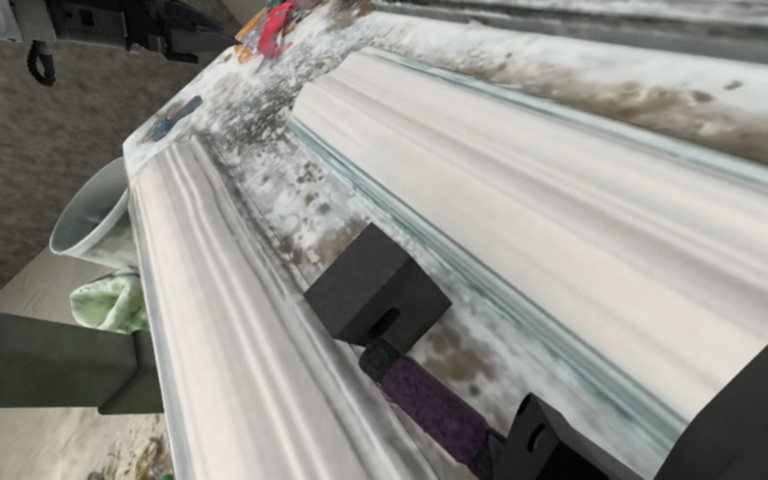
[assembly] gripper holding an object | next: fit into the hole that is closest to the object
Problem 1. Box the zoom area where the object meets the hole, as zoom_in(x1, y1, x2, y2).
zoom_in(280, 260, 500, 480)
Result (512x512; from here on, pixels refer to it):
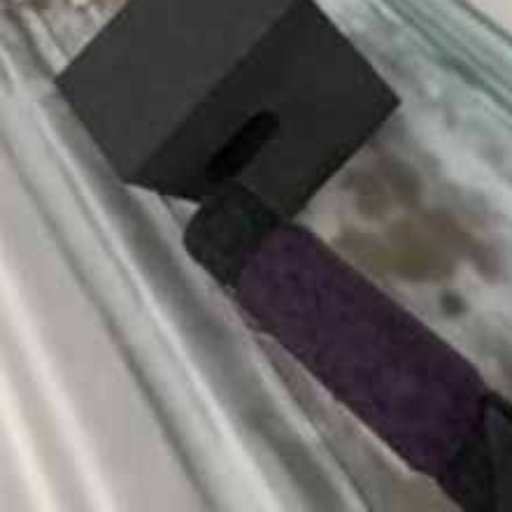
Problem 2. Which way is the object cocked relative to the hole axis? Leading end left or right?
left
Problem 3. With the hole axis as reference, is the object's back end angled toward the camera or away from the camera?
away
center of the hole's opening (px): (242, 148)
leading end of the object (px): (203, 205)
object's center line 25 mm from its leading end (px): (297, 288)
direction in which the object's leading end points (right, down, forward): [-0.76, -0.49, 0.44]
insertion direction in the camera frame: [-0.60, -0.53, 0.59]
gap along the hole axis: 4.7 mm
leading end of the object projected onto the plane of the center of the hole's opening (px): (190, 188)
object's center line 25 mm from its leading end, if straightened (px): (279, 304)
